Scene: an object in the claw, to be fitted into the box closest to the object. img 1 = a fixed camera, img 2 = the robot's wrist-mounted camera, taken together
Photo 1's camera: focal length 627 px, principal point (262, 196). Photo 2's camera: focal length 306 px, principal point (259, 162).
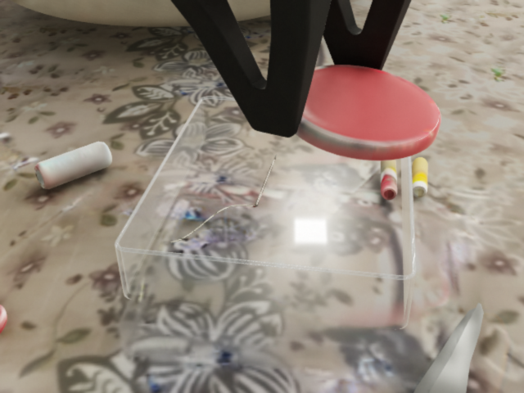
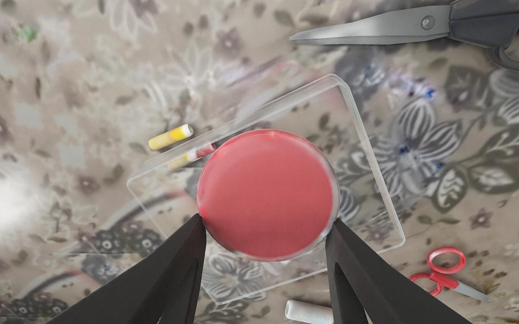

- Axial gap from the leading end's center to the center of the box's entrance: 26.2 mm
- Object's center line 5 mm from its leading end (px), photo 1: (360, 102)
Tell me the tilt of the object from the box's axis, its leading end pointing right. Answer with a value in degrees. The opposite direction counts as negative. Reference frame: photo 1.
-6
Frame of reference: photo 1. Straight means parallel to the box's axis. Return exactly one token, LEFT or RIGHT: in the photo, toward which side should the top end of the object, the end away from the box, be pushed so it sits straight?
LEFT
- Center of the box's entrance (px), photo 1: (284, 166)
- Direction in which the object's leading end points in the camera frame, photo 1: [-0.09, 0.78, 0.62]
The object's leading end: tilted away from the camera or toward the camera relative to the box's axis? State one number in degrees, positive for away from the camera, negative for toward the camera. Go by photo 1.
4
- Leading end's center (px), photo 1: (357, 116)
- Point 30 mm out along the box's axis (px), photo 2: (268, 261)
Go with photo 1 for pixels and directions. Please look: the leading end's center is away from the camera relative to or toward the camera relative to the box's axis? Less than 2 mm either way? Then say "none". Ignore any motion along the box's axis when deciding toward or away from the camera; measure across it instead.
Toward
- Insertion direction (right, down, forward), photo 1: [0.01, 0.83, 0.56]
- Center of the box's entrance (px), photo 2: (269, 214)
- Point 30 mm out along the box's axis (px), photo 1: (285, 85)
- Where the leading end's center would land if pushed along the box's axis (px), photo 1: (351, 190)
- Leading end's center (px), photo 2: (267, 195)
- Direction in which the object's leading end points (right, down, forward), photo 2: [0.04, -0.30, 0.95]
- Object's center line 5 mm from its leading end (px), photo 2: (267, 202)
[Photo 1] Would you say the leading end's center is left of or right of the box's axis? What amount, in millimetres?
Right, 22.4 mm
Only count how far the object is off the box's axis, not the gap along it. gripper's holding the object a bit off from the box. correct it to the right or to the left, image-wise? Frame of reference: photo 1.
to the left
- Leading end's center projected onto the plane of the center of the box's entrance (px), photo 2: (268, 163)
